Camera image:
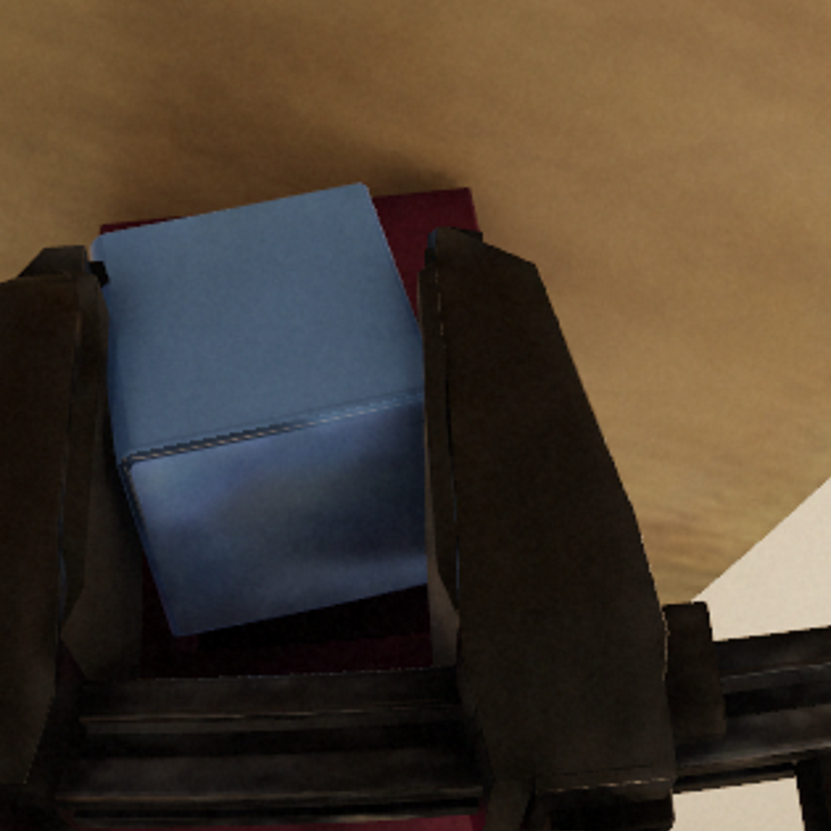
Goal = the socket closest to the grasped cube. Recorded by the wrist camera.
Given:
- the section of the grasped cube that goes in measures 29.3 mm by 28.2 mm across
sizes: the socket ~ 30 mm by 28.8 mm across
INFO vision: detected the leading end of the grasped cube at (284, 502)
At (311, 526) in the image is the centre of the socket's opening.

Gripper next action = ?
Roll the grasped cube 9° clockwise, as seen from its tail end. Shift the grasped cube 0.2 cm to the right and 0.1 cm toward the viewer. Then slide it straight in.

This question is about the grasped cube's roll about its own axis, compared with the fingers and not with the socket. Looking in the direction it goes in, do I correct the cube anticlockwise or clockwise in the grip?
clockwise

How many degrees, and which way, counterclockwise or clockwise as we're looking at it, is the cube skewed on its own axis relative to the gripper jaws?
11 degrees counterclockwise

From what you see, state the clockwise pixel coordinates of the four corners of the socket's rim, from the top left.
(180, 434), (429, 410), (461, 629), (176, 654)

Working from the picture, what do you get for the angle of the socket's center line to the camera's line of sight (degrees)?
37°

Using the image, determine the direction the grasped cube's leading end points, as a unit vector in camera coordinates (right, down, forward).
[0.10, 0.76, 0.64]

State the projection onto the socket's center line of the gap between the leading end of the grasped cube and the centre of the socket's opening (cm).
0.3 cm

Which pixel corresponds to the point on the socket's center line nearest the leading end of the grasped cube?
(308, 507)

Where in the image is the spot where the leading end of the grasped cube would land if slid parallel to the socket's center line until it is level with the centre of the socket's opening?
(288, 521)

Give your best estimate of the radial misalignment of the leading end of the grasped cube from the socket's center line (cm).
0.3 cm
